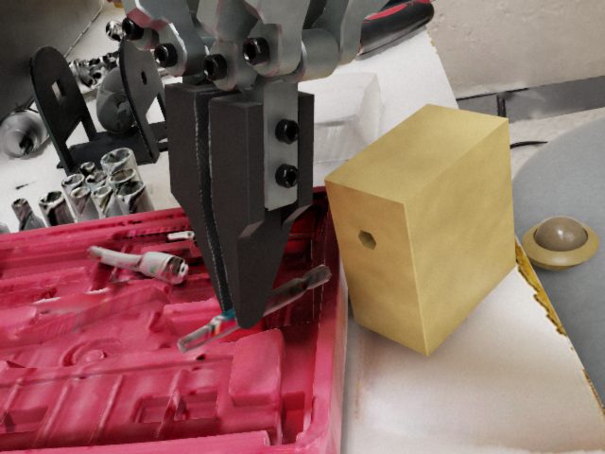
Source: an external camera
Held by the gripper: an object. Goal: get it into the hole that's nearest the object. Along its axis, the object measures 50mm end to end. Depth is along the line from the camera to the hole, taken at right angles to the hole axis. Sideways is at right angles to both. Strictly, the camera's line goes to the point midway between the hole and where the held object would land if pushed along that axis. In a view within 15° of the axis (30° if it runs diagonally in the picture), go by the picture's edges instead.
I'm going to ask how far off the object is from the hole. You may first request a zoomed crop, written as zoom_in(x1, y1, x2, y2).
zoom_in(240, 210, 390, 360)
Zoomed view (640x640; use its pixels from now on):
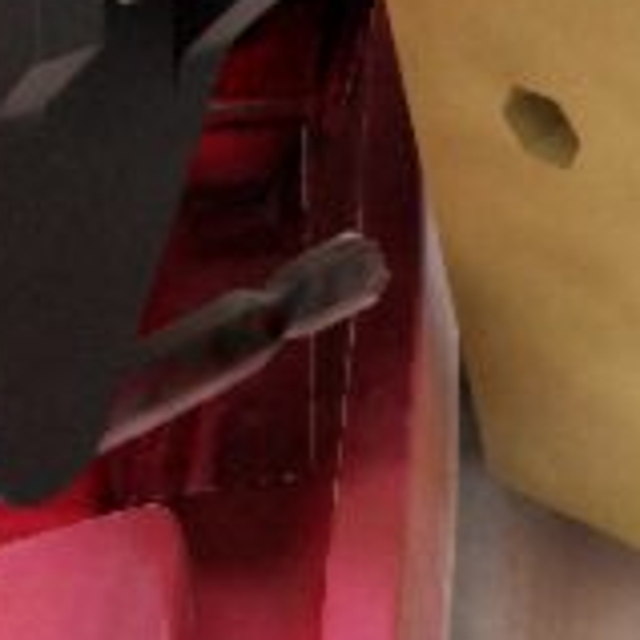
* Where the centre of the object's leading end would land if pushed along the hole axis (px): x=540, y=122
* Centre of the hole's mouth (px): x=541, y=128

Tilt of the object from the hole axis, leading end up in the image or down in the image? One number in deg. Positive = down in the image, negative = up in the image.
9.9

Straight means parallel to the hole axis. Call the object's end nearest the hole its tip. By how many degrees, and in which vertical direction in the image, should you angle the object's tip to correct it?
9.9° up
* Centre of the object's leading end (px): x=367, y=264
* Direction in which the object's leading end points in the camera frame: [0.72, -0.31, 0.62]

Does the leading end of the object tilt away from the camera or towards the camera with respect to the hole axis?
Away

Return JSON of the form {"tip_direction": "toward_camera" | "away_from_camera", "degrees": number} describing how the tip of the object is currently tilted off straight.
{"tip_direction": "away_from_camera", "degrees": 8.5}
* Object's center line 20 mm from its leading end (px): x=142, y=377
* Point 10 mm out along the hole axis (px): x=447, y=205
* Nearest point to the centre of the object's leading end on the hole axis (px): x=369, y=269
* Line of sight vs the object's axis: 51.7 deg
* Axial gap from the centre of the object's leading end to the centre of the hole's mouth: 18.0 mm
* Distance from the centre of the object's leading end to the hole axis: 0.5 mm
